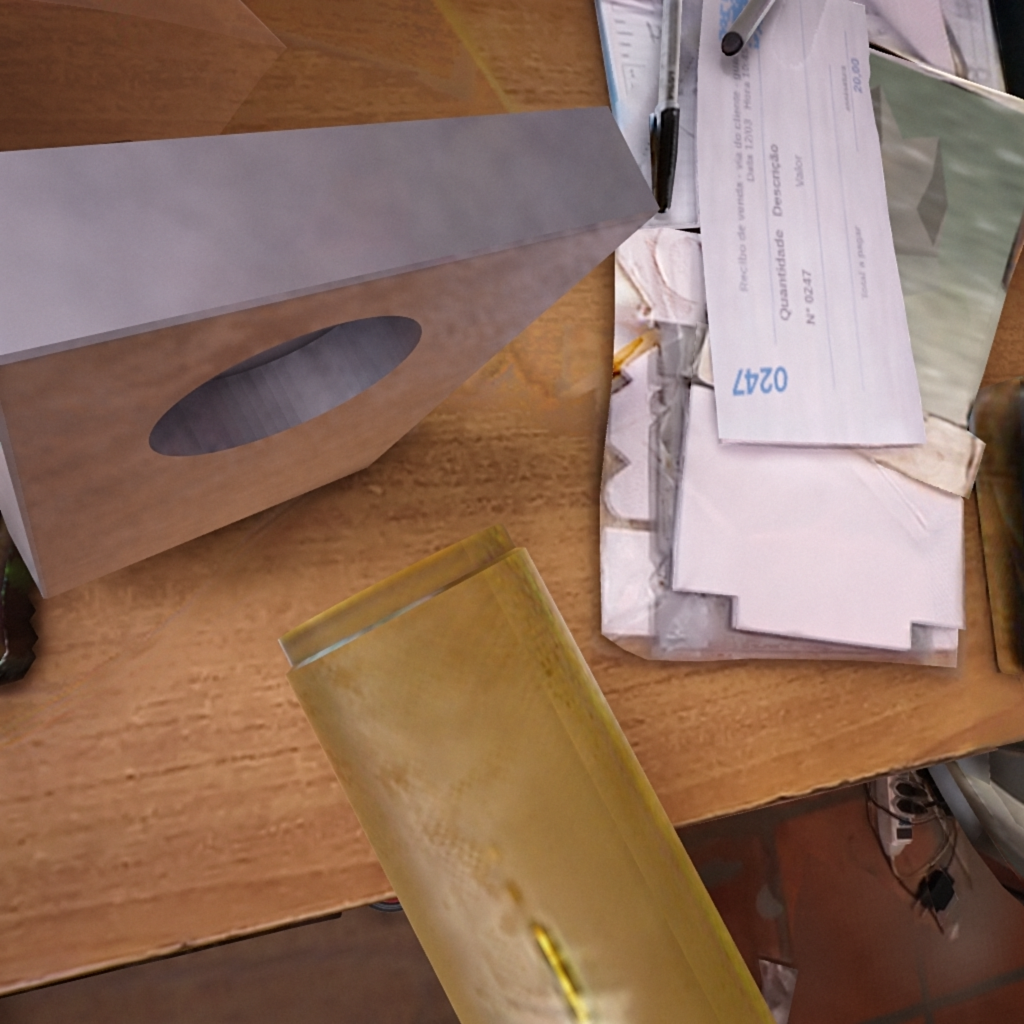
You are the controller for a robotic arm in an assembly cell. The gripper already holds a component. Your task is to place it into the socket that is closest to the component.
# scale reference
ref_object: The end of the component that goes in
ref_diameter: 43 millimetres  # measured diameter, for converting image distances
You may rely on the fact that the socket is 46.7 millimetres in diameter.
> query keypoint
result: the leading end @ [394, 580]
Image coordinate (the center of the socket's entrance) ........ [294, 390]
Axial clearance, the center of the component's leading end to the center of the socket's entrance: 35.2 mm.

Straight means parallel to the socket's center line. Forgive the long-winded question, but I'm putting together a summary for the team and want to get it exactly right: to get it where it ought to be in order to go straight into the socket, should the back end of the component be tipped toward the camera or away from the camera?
Away
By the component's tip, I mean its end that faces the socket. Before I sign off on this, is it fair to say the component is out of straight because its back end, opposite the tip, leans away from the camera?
No
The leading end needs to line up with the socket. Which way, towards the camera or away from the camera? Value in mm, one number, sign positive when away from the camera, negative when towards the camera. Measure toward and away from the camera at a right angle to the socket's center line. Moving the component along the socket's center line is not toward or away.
1
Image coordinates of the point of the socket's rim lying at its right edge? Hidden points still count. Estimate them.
[421, 333]
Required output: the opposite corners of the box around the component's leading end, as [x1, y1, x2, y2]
[278, 523, 502, 639]
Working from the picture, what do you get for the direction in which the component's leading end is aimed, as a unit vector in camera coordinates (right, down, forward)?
[-0.47, -0.88, 0.05]
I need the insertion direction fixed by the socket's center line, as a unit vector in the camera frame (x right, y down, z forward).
[-0.46, -0.89, -0.02]
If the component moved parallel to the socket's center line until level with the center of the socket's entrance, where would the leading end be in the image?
[295, 389]
